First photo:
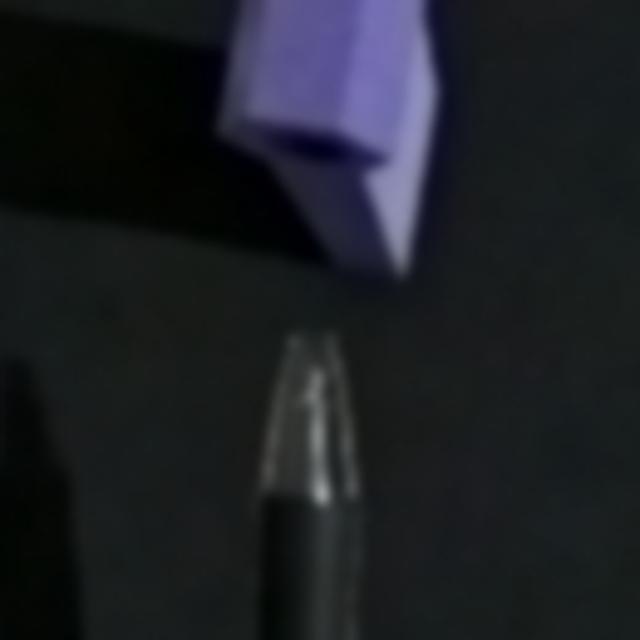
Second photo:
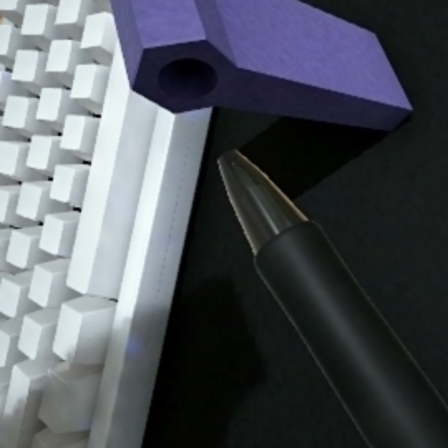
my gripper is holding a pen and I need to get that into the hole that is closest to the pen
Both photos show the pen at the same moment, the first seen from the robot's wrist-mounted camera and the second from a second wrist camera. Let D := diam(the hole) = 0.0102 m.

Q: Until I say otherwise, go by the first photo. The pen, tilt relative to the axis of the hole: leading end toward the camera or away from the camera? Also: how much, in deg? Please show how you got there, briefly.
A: If it were straight, the pen would be seen about 81° from end-on
It's seen about 92° from end-on
Its tail end leans 92 - 81 = 11° away from the camera, so its leading end points toward the camera
Answer: Toward, 11 degrees
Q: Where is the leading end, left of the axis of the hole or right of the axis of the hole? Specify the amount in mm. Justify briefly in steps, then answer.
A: Leading end at (312, 332), hole at (305, 147)
Gap along the axis ≈ 19.9 mm
Pushed straight in, it lands at (346, 155)
Its miss has a component of 41.5 px right
Scale that way ≈ 9.48 px/mm
Offset = 41.5 / 9.48 = 4.4 mm
Answer: Right, 4.4 mm
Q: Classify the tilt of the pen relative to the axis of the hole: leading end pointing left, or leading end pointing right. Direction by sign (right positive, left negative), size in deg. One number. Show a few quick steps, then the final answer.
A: Leading end at (312, 332)
20 mm back along its center line: (309, 518)
If it were straight, that would be at (275, 517)
The difference has a component of 34.7 px right
At about 9.44 px/mm, that's 34.7 / 9.44 = 3.7 mm
Its tail end leans asin(3.7 / 20) = 11° that way, so its leading end points left
Answer: -11
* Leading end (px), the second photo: (228, 158)
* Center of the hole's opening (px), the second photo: (188, 80)
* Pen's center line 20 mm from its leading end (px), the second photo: (296, 257)
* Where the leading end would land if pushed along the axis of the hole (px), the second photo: (199, 63)
